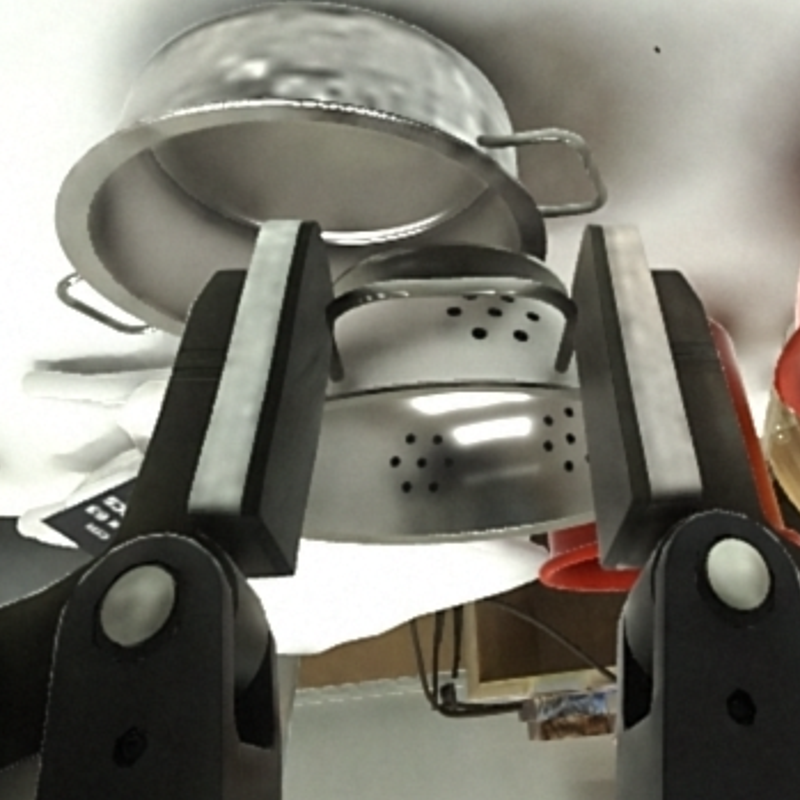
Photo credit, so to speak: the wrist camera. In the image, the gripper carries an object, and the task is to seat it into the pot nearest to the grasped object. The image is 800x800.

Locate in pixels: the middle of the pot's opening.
(319, 265)
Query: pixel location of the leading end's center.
(449, 308)
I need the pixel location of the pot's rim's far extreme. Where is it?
(328, 355)
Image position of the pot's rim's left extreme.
(91, 260)
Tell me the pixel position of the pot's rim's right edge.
(523, 269)
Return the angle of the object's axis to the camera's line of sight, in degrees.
61°
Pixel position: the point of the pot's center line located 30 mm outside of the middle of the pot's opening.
(304, 398)
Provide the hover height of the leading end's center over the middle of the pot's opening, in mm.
4.0 mm
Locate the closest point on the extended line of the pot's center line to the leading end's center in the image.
(317, 281)
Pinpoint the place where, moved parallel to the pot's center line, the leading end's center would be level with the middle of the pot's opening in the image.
(448, 293)
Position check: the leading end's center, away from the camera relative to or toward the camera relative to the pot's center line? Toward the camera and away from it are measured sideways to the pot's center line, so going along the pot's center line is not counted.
Away
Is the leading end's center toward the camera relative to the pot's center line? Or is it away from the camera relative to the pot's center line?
Away
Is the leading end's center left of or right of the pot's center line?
Right
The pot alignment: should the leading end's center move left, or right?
Left
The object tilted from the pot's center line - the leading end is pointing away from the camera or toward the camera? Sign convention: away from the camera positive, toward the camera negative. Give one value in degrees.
0
